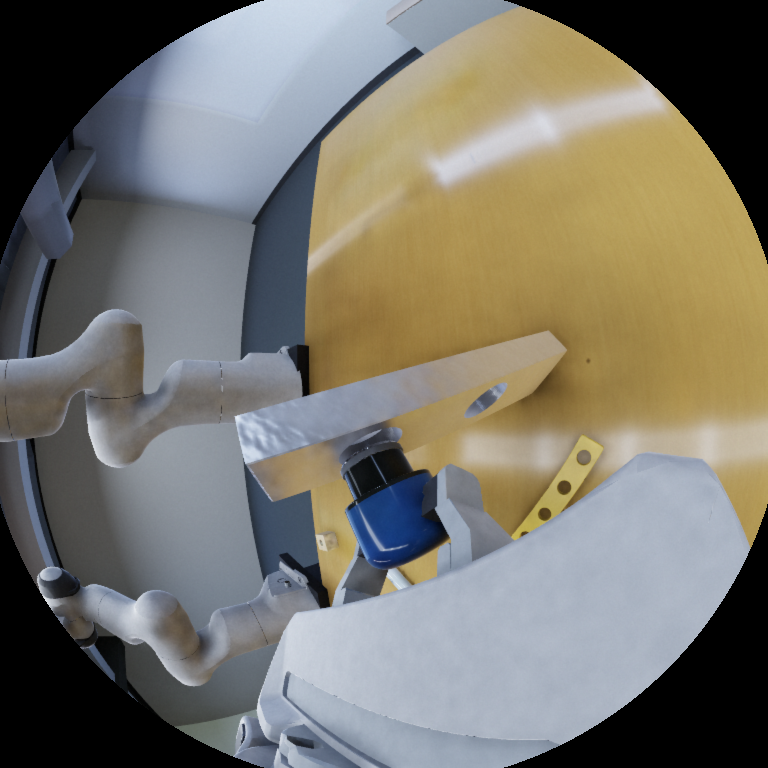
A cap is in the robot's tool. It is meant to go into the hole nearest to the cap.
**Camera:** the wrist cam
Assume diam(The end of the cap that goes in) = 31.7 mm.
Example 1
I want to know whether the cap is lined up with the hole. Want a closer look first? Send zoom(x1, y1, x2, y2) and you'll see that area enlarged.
zoom(270, 380, 460, 570)
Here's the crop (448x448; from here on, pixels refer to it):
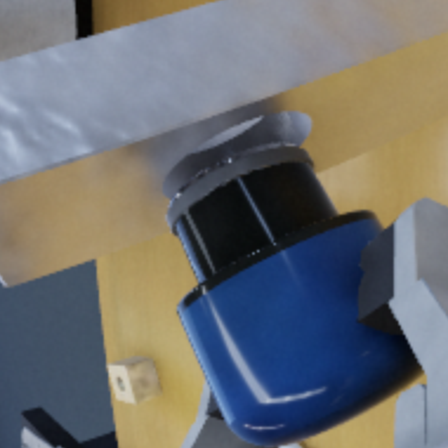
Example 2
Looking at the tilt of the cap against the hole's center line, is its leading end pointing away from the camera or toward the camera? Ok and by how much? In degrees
1.1 degrees away
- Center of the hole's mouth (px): (238, 159)
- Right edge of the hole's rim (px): (311, 122)
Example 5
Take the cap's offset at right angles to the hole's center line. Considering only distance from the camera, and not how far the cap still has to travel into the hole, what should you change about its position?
Move it closer to the camera
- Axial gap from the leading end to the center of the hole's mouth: 2 mm
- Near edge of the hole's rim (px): (225, 131)
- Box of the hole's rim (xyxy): [162, 111, 311, 201]
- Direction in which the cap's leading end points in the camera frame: [-0.44, -0.73, 0.52]
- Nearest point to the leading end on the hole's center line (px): (243, 169)
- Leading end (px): (235, 182)
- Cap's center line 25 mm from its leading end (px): (290, 290)
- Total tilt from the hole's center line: 1.2 degrees
